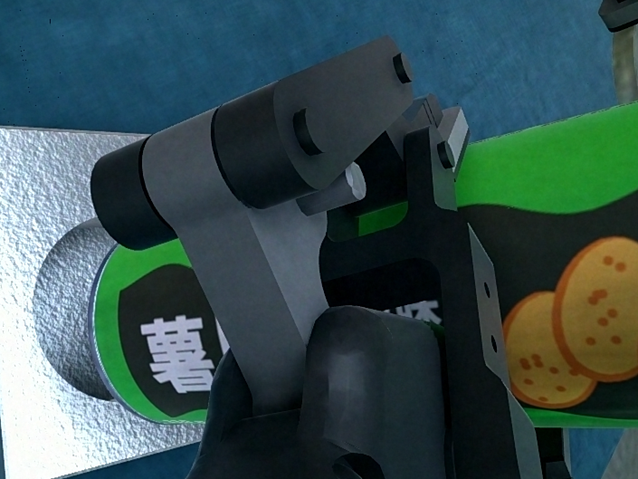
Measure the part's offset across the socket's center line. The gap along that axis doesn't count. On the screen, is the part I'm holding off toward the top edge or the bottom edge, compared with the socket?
bottom

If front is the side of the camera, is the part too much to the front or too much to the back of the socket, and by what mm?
Too much to the back, 1.6 mm.

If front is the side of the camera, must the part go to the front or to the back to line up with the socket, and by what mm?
To the front, 1.6 mm.

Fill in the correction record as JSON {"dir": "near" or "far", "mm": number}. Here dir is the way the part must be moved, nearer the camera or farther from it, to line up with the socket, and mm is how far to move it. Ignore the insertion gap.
{"dir": "near", "mm": 1.6}

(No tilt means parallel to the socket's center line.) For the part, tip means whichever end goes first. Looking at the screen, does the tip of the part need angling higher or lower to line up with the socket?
Lower

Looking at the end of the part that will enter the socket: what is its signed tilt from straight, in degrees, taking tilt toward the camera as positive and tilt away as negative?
13°
